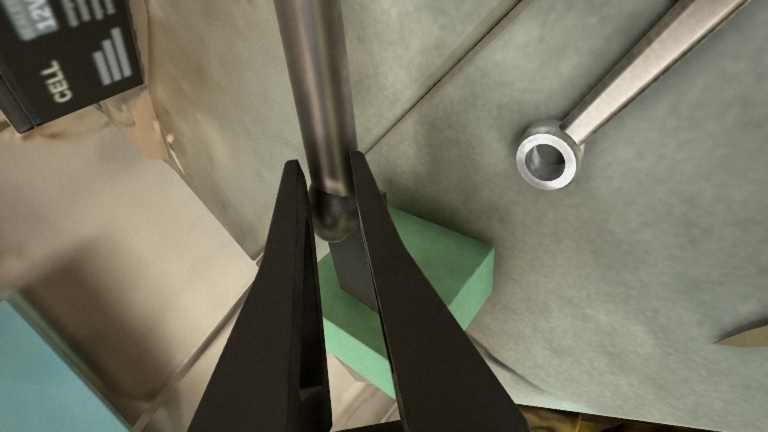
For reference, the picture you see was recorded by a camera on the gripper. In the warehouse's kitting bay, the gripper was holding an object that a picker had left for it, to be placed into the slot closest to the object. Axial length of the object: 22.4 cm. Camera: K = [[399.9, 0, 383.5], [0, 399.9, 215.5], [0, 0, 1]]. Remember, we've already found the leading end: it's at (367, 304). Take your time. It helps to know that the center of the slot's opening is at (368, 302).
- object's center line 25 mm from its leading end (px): (360, 261)
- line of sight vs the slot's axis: 39 degrees
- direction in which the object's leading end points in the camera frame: [0.09, 0.78, 0.62]
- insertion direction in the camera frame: [0.14, 0.76, 0.63]
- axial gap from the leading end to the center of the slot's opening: 6 mm
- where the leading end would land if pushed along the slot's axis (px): (370, 313)

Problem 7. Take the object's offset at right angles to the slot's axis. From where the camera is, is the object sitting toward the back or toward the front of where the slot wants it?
front

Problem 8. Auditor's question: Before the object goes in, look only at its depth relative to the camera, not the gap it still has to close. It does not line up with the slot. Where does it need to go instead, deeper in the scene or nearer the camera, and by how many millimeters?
Deeper in the scene, 6 mm

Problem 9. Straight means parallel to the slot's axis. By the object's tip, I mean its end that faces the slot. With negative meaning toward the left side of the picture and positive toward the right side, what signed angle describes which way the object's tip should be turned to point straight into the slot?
+3°

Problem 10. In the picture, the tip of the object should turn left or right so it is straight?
right
